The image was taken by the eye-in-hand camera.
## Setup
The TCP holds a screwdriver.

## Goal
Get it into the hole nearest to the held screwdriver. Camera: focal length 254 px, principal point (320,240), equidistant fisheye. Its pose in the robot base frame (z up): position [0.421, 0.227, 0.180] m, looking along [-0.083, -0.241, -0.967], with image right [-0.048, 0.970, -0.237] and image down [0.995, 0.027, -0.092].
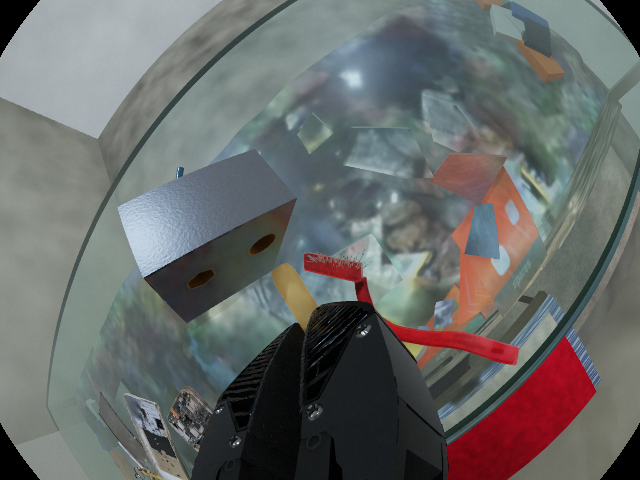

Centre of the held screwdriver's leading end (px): (279,268)
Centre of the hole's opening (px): (262,244)
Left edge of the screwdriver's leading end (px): (271,274)
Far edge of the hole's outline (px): (265,248)
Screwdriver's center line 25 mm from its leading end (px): (304,308)
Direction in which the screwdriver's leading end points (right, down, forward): [-0.54, -0.78, 0.32]
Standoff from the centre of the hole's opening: 16.7 mm
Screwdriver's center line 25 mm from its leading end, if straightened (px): (309,306)
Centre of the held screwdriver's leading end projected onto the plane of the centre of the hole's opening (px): (262,244)

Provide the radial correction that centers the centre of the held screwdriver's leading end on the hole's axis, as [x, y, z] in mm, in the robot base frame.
[-0.1, 0.1, -0.3]

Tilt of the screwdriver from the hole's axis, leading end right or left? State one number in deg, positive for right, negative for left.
+6

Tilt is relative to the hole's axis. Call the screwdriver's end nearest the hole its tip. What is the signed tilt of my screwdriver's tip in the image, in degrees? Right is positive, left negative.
6°

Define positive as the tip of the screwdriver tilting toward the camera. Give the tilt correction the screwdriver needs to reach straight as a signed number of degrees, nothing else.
5

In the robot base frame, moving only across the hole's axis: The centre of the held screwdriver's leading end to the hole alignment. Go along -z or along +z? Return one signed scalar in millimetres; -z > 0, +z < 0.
+0.3

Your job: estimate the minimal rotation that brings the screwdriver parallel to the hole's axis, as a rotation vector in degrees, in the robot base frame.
[-4, 5, 4]
